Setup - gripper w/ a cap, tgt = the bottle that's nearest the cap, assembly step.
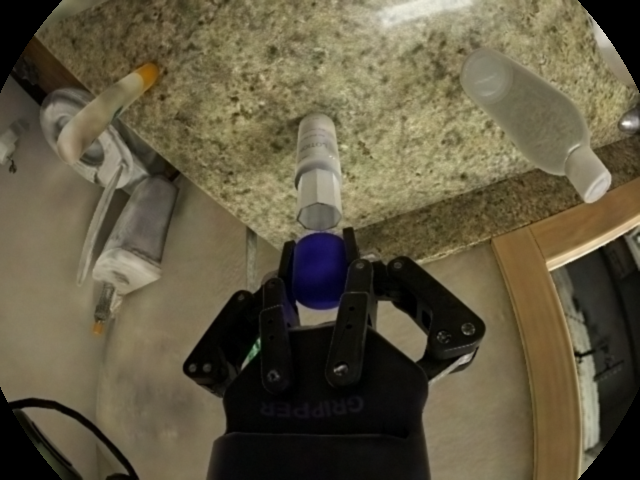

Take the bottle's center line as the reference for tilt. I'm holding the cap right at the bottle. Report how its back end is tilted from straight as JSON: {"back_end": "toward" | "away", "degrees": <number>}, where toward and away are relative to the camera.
{"back_end": "toward", "degrees": 13.1}
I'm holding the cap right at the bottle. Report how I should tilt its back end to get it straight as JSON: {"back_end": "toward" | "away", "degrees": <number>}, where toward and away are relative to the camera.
{"back_end": "away", "degrees": 13.1}
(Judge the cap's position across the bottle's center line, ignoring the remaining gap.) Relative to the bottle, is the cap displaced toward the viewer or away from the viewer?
Away from the viewer
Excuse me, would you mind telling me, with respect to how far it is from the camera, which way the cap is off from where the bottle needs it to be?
Too far from the camera
